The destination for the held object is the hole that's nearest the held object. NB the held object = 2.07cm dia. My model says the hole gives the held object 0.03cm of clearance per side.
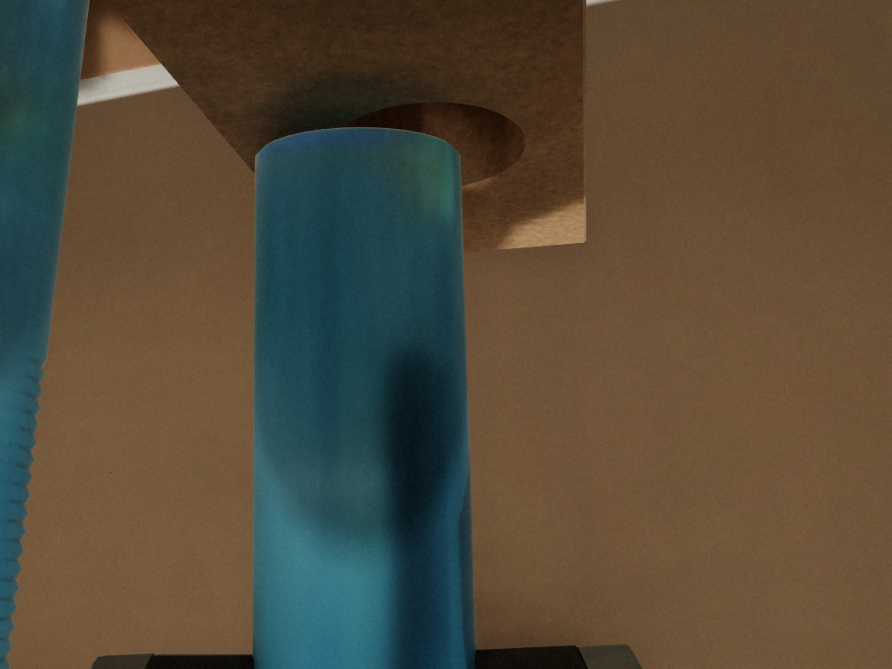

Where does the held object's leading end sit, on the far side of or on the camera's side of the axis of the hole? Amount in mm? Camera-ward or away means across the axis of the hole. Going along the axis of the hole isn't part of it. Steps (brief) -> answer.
Leading end at (357, 156), hole at (427, 150)
Gap along the axis ≈ 3.8 mm
Pushed straight in, it lands at (357, 122)
Its miss has a component of 29.3 px towards the camera
Scale that way ≈ 4.31 px/mm
Offset = 29.3 / 4.31 = 6.8 mm
Final answer: camera's side, 6.8 mm
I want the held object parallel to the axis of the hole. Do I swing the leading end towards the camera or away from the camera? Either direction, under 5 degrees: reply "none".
away
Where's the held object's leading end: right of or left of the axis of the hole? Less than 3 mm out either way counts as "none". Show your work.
Leading end at (357, 156), hole at (427, 150)
Gap along the axis ≈ 3.8 mm
Pushed straight in, it lands at (357, 122)
Its miss has a component of 69.4 px left
Scale that way ≈ 9.37 px/mm
Offset = 69.4 / 9.37 = 7.4 mm
Final answer: left
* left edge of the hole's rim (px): (330, 152)
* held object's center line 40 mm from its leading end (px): (363, 566)
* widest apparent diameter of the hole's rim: 194 px
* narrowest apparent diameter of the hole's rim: 87 px
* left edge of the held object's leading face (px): (256, 158)
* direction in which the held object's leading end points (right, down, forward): [-0.02, -0.99, 0.16]
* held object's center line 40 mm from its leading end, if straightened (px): (359, 575)
